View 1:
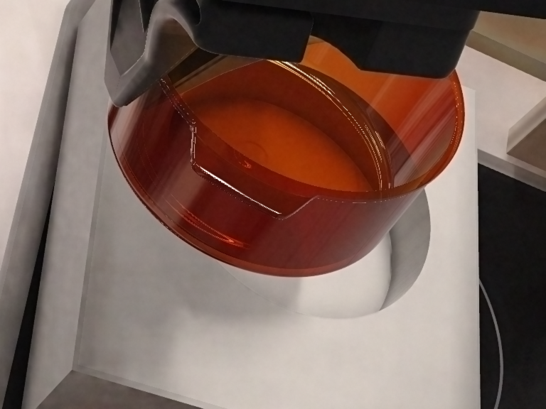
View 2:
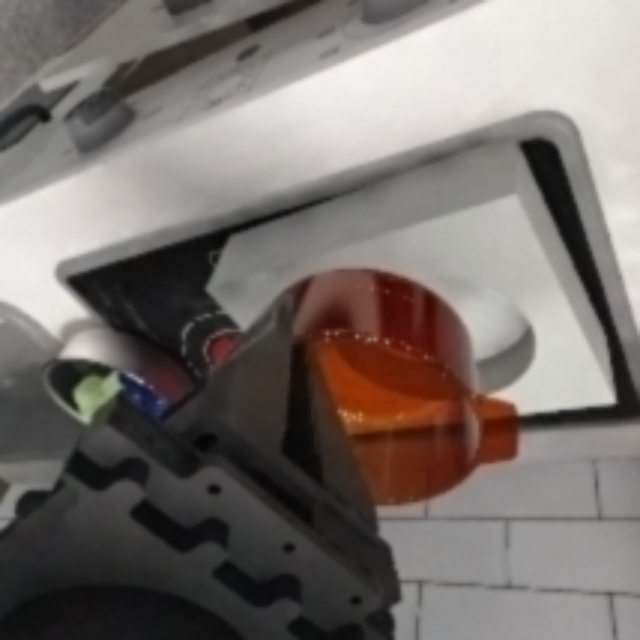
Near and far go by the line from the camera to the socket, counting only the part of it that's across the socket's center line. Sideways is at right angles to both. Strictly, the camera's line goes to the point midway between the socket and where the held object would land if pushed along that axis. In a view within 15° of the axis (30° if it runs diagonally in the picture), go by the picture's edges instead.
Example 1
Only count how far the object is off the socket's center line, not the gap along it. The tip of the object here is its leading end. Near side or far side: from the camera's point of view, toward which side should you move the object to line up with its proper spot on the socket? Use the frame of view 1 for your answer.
Far side
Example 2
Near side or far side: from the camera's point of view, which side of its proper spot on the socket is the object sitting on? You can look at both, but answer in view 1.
Near side
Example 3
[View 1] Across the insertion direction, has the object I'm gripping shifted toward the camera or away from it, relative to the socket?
It has shifted toward the camera.
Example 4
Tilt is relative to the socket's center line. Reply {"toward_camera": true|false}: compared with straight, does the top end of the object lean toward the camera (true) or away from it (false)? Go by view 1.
{"toward_camera": false}
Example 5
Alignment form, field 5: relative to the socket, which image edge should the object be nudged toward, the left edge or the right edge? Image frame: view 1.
Right edge
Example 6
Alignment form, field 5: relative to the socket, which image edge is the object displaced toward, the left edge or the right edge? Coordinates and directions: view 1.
Left edge
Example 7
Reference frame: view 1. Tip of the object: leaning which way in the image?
Right
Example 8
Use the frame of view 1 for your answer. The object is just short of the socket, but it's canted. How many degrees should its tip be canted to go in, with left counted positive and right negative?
+8°
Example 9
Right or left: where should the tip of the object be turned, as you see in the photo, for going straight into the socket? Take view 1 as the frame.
left
